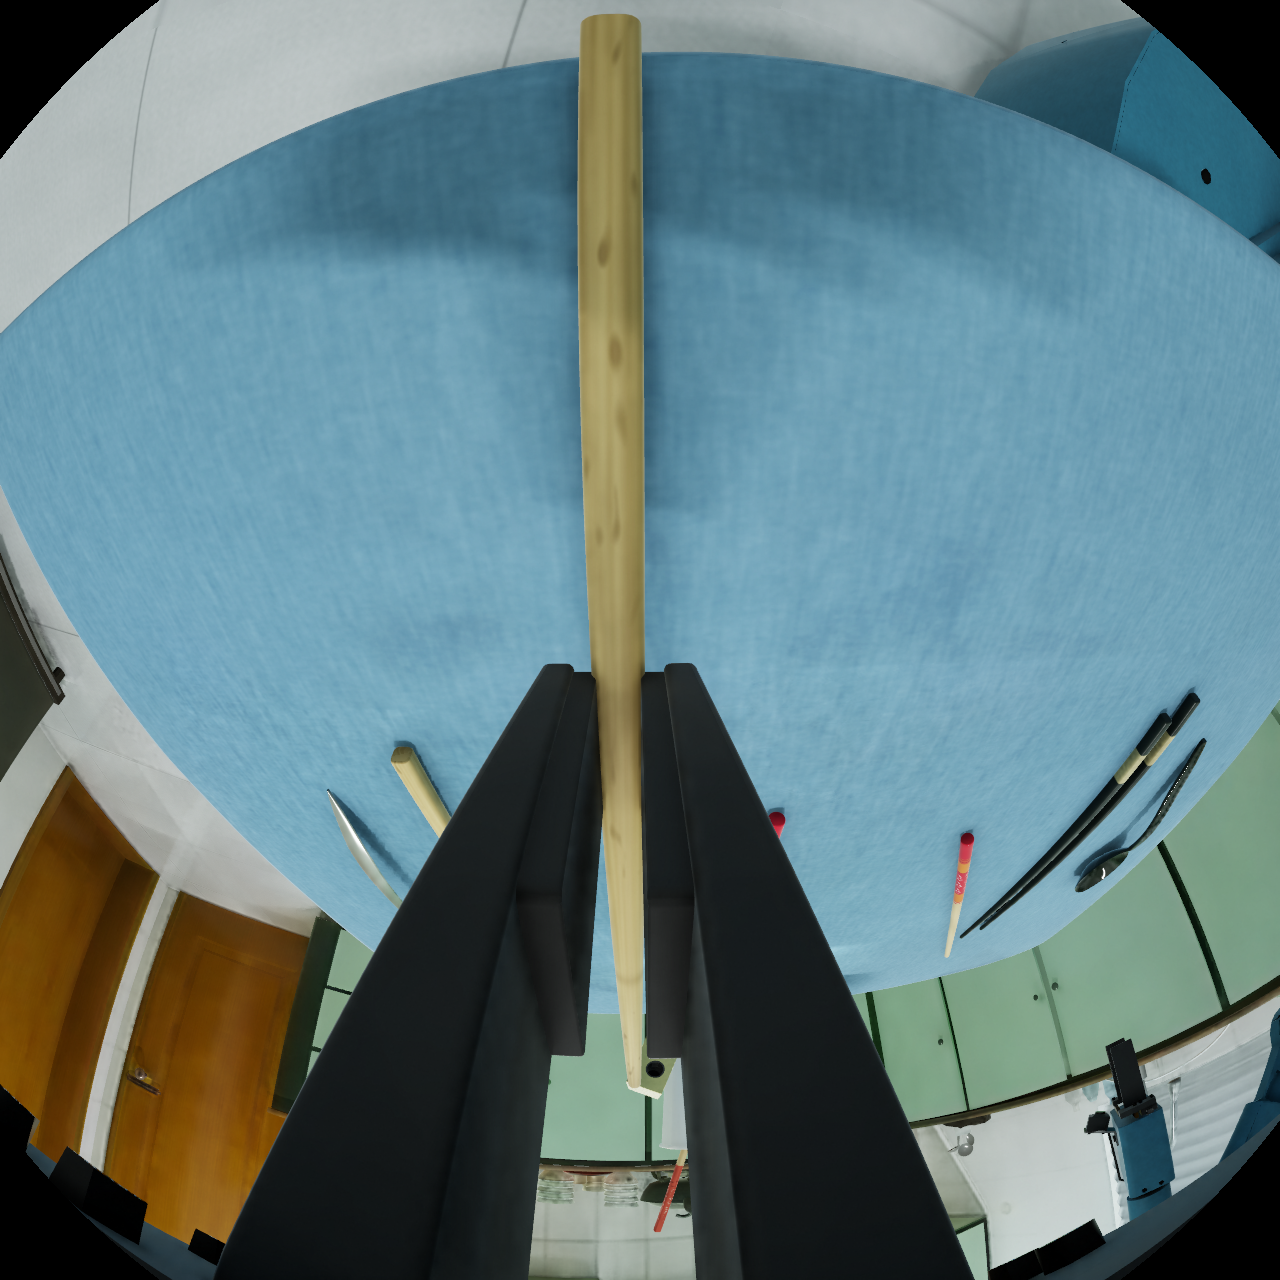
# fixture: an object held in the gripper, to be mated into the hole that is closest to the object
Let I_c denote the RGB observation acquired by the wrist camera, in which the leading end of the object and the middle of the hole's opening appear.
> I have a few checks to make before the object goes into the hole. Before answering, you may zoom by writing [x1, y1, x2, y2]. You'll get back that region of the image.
[580, 1030, 680, 1130]
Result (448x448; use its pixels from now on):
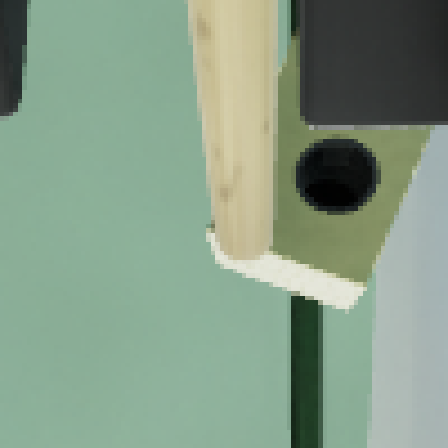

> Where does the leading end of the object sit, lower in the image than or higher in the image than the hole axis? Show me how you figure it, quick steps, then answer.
Leading end at (244, 240), hole at (337, 175)
Gap along the axis ≈ 32.1 mm
Pushed straight in, it lands at (248, 263)
Its miss has a component of 87.7 px toward the bottom of the picture
Scale that way ≈ 11.07 px/mm
Offset = 87.7 / 11.07 = 7.9 mm
=> Lower

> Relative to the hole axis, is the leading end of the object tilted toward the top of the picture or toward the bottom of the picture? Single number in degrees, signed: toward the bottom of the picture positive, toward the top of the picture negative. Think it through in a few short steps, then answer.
Leading end at (244, 240)
30 mm back along its center line: (237, 89)
If it were straight, that would be at (239, 210)
The difference has a component of 122.7 px toward the top of the picture
At about 15.25 px/mm, that's 122.7 / 15.25 = 8.0 mm
Its back end leans asin(8.0 / 30) = 15° that way, so its leading end points toward the bottom of the picture
=> 15
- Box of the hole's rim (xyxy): [301, 143, 373, 207]
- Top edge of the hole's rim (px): (336, 142)
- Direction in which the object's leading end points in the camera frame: [0.01, 0.91, 0.42]
